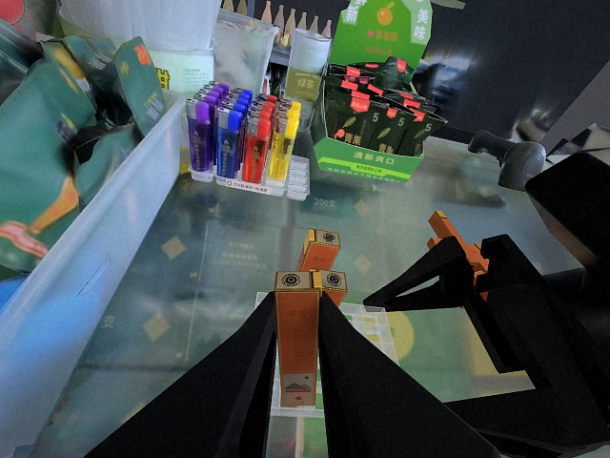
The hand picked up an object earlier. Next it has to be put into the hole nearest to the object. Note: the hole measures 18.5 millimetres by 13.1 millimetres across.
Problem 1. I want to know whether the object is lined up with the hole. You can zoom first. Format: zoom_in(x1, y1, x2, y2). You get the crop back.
zoom_in(250, 300, 380, 430)
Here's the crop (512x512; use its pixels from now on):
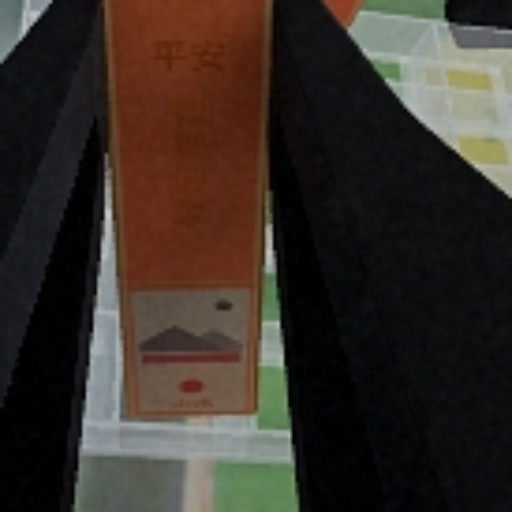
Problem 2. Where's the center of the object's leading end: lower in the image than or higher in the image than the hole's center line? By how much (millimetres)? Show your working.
Bottom at (191, 375), hole at (186, 370)
Gap along the axis ≈ 5.2 mm
Pushed straight in, it lands at (183, 387)
Its miss has a component of 16.8 px down in the image
Scale that way ≈ 8.03 px/mm
Offset = 16.8 / 8.03 = 2.1 mm
So: lower, 2.1 mm
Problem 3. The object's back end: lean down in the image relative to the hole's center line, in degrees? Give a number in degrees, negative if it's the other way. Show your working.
Bottom at (191, 375)
50 mm back along its center line: (189, 133)
If it were straight, that would be at (295, 226)
The difference has a component of 91.2 px up in the image
At about 9.06 px/mm, that's 91.2 / 9.06 = 10.1 mm
Its back end leans asin(10.1 / 50) = 12° that way, so its bottom points down in the image
So: -12
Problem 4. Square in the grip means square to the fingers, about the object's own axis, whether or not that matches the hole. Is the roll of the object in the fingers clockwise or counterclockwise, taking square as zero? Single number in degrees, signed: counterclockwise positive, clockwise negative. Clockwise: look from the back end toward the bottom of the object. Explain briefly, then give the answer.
Across its bottom, its midline runs from (127, 376) to (255, 373)
Square in the fingers, that would run from (127, 376) to (255, 374)
So it's rolled about 1° counterclockwise
So: 1
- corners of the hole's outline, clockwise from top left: (124, 315), (247, 324), (250, 427), (118, 420)
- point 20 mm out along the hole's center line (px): (219, 321)
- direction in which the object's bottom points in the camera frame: [-0.01, 0.86, 0.51]
